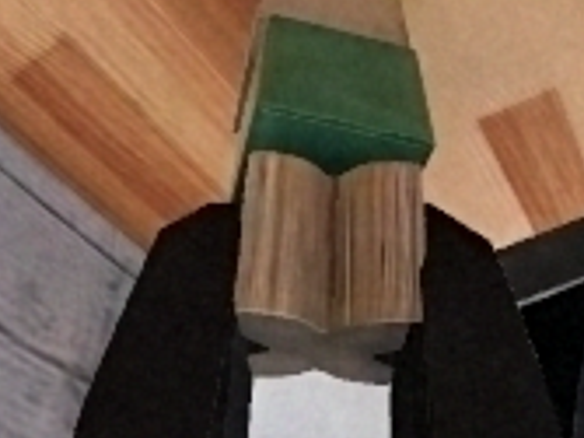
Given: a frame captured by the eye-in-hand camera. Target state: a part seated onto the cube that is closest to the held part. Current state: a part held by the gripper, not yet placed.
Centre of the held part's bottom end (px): (328, 203)
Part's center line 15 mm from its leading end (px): (324, 291)
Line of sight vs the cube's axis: 44 degrees
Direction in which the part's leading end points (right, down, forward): [0.06, -0.85, 0.52]
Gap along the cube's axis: 0.0058 m
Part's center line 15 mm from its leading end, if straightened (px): (328, 281)
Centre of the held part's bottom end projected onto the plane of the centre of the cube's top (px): (328, 177)
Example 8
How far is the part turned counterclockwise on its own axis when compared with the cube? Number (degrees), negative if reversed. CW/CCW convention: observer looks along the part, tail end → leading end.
11
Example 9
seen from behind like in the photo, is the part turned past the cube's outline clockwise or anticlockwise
anticlockwise
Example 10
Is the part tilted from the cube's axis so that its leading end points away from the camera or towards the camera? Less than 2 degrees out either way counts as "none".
Towards
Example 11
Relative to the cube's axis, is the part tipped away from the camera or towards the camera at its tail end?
Away
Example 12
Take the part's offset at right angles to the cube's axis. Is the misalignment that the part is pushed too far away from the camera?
No
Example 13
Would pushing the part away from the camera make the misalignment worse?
No
